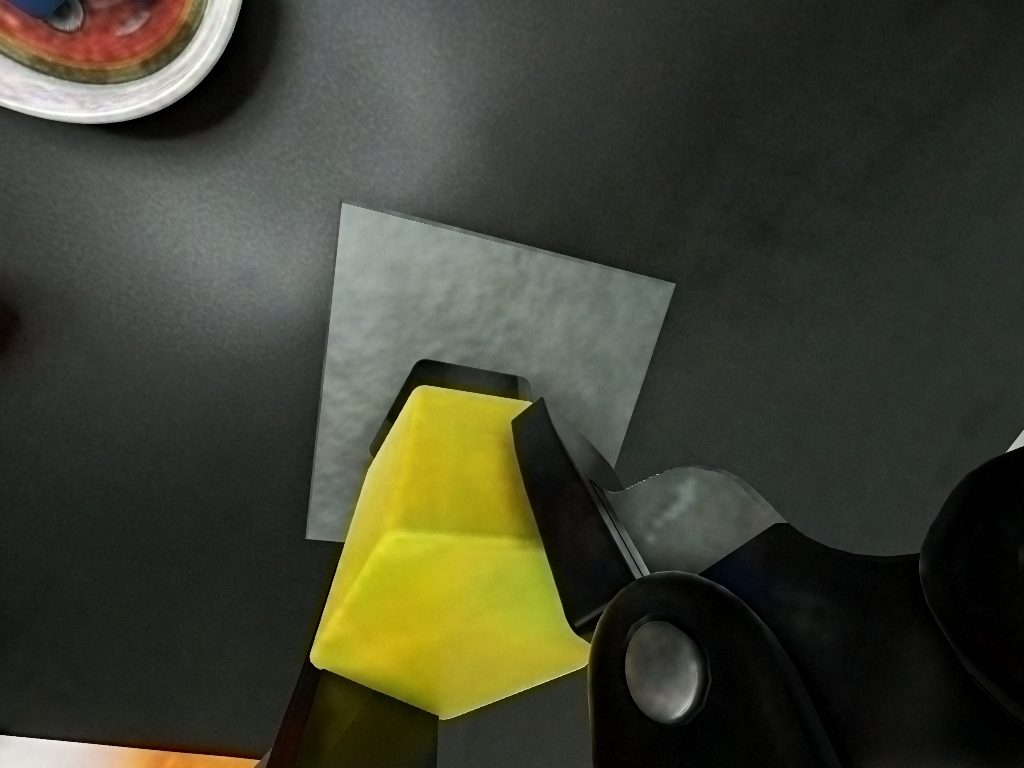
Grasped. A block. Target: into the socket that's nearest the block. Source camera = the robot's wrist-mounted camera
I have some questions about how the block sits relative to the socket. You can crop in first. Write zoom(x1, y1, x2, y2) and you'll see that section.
zoom(260, 228, 800, 768)
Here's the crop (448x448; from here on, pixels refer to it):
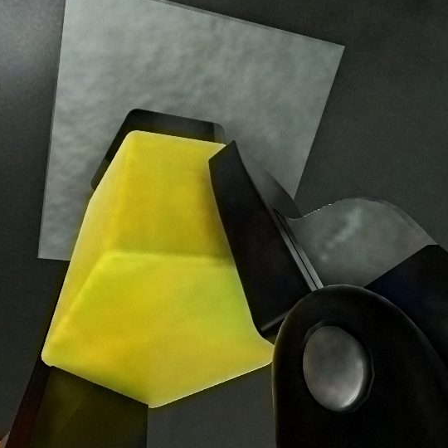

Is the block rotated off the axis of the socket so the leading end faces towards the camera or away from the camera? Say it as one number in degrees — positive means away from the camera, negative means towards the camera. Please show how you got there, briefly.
If it were straight, the block would be seen about 29° from end-on
It's seen about 36° from end-on
Its back end leans 36 - 29 = 7° away from the camera, so its leading end points towards the camera
Final answer: -7

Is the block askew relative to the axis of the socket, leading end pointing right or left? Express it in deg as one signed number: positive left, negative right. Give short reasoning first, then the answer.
Leading end at x=168, y=193
30 mm back along its center line: x=171, y=288
If it were straight, that would be at x=172, y=272
The difference has a component of 1.4 px left
At about 5.38 px/mm, that's 1.4 / 5.38 = 0.3 mm
Its back end leans asin(0.3 / 30) = 1° that way, so its leading end points right
Final answer: -1
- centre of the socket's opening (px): x=166, y=174
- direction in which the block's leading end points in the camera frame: [-0.13, -0.43, 0.89]
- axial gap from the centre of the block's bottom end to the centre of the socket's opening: 12.2 mm
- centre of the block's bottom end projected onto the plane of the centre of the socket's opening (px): x=167, y=173
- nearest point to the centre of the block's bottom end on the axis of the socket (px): x=167, y=194
